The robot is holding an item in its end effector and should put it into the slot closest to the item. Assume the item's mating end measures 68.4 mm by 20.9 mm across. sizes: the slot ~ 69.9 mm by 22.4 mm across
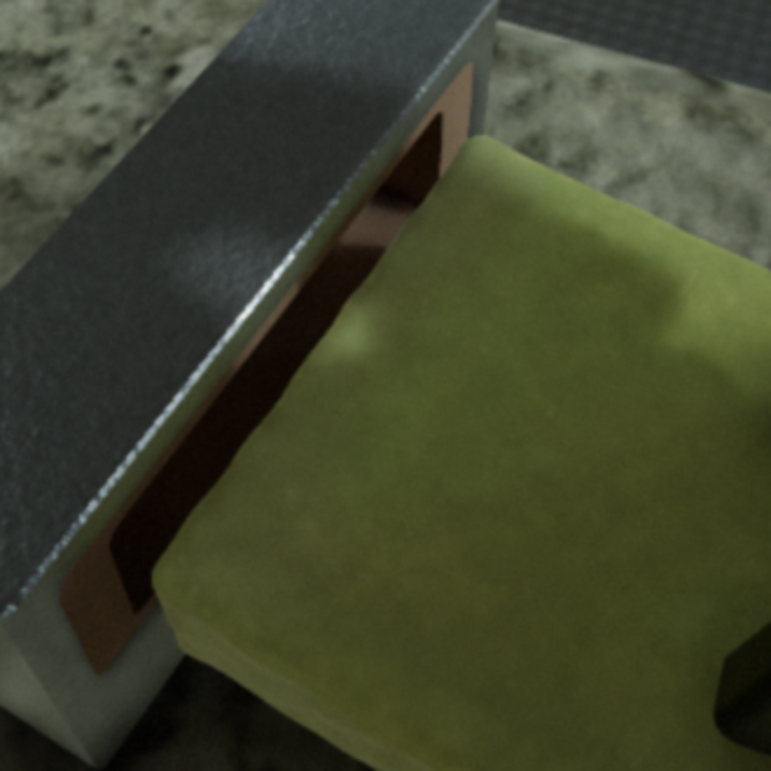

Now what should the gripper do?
Roll the item 3° clockwise, as seen from its rear end. Shift the item 1 mm toward the top of the picture and 4 mm away from the viewer. Then push it straight in.
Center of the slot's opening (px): (296, 350)
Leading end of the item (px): (324, 372)
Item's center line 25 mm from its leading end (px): (510, 473)
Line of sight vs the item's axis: 73°
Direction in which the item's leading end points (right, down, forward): [-0.85, -0.46, 0.26]
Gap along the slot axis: 6 mm
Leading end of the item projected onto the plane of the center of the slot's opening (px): (284, 350)
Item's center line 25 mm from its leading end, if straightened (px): (511, 472)
